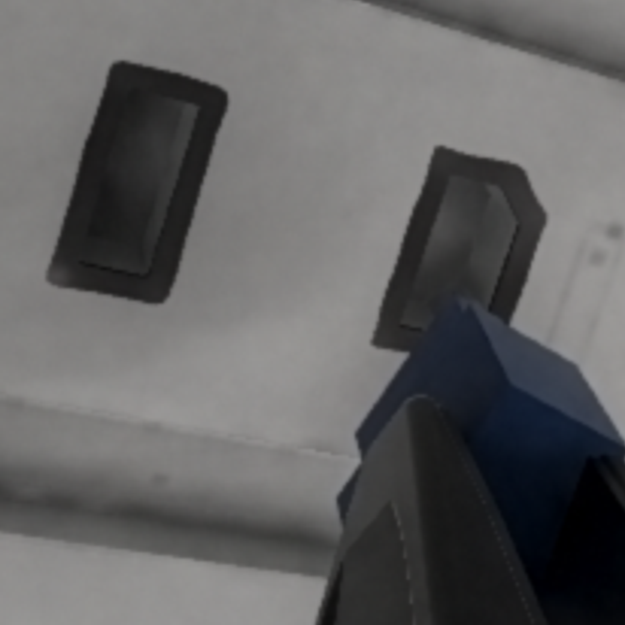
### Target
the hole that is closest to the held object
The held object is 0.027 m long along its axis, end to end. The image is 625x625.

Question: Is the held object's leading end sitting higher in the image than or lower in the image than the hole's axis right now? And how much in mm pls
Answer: 3.2 mm lower

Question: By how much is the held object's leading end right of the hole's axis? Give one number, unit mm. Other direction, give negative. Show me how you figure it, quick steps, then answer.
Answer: Leading end at (436, 381), hole at (465, 261)
Gap along the axis ≈ 23.3 mm
Pushed straight in, it lands at (382, 297)
Its miss has a component of 84.0 px left
Scale that way ≈ 8.71 px/mm
Offset = 84.0 / 8.71 = 9.6 mm
Answer: -9.6

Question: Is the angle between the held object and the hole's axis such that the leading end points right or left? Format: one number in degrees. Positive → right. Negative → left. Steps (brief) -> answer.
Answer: Leading end at (436, 381)
10 mm back along its center line: (455, 428)
If it were straight, that would be at (465, 425)
The difference has a component of 9.8 px left
At about 10.85 px/mm, that's 9.8 / 10.85 = 0.9 mm
Its tail end leans asin(0.9 / 10) = 5° that way, so its leading end points right
Answer: 5
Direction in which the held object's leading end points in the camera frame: [-0.23, -0.26, 0.94]
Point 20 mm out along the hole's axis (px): (521, 325)
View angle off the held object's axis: 27°
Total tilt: 5°
